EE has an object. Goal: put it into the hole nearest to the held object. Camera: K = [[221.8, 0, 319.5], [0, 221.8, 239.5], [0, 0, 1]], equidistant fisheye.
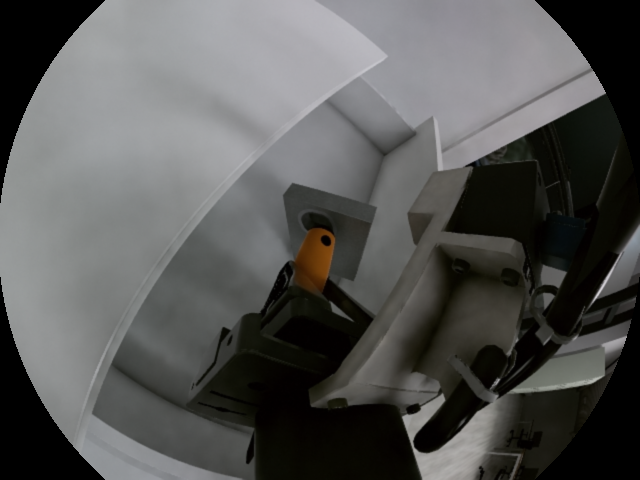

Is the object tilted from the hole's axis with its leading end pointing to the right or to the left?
left
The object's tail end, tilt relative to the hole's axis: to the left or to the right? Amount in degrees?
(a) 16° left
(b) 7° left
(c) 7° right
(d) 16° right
c
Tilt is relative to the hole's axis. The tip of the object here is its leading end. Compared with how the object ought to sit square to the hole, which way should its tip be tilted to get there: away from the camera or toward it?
Toward it
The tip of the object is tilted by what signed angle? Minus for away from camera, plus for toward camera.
-2°
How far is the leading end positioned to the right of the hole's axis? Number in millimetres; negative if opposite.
7.0
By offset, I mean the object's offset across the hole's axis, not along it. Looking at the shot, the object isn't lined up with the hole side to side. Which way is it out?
Right
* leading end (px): x=323, y=231
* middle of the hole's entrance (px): x=316, y=224
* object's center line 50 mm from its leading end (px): x=305, y=286
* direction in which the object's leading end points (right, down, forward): [0.26, -0.79, 0.56]
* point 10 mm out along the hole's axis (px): x=312, y=233
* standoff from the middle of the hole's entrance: 5.6 mm
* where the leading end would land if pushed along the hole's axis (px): x=325, y=226
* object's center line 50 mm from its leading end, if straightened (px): x=296, y=283
